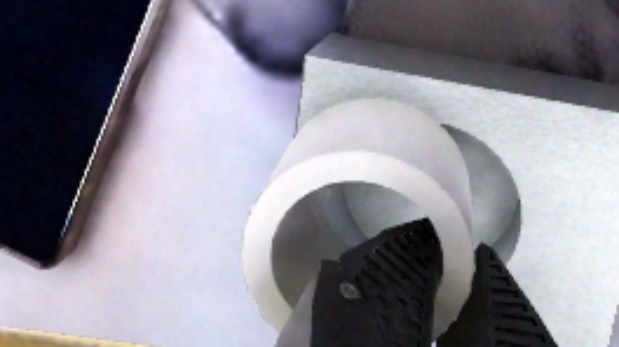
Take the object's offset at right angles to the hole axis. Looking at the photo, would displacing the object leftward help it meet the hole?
No

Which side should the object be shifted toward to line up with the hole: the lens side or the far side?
the far side

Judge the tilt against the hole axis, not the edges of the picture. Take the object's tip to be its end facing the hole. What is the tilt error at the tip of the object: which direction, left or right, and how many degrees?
Left, 4°

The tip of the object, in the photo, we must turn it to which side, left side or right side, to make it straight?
right

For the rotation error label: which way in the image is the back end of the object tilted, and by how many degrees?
Right, 4°
